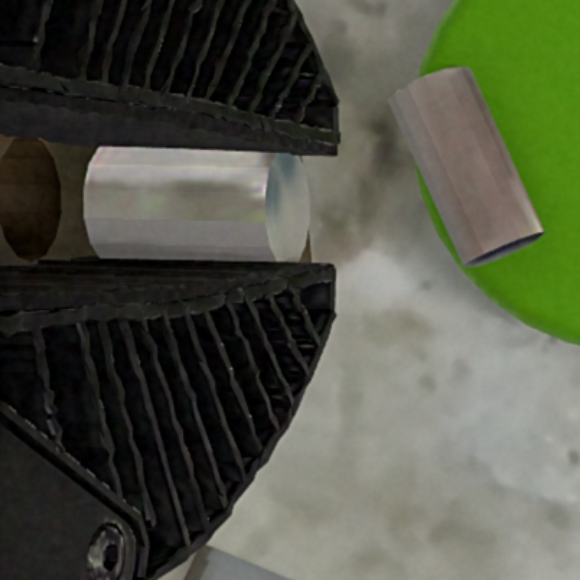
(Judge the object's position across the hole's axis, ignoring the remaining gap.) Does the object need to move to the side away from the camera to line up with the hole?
Yes
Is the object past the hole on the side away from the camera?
No
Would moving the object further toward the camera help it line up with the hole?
No
